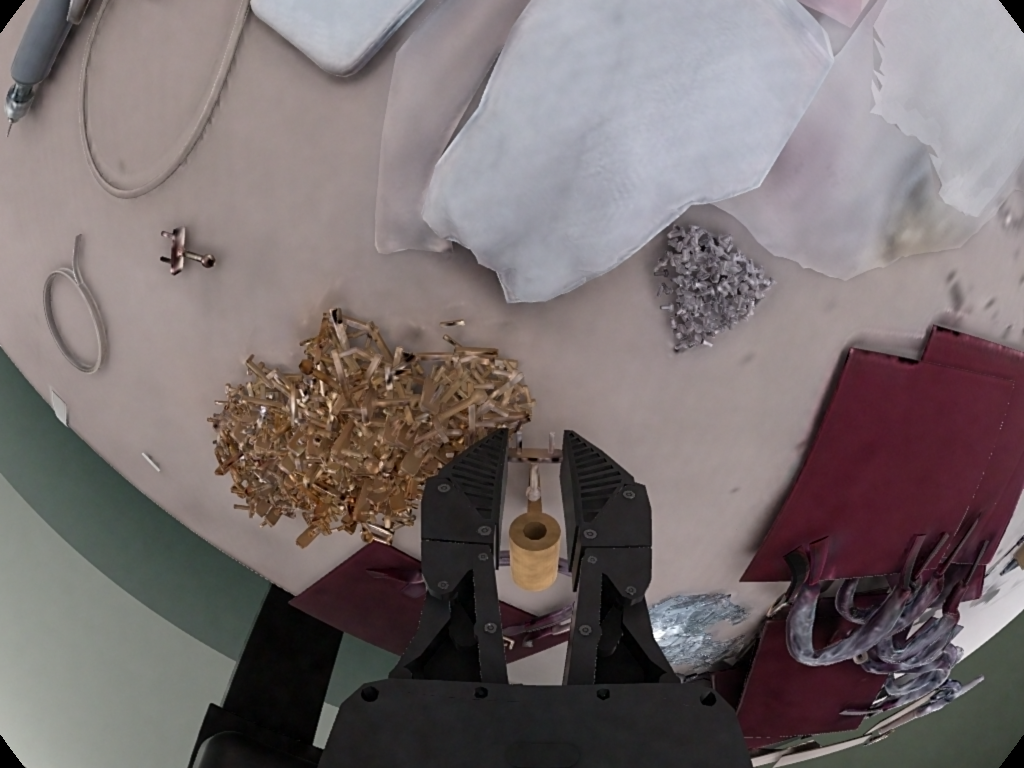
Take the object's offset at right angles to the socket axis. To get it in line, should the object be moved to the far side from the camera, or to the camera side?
To the camera side, 18.1 mm.
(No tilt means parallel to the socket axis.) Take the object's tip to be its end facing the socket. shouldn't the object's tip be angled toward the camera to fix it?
no
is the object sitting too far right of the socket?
no
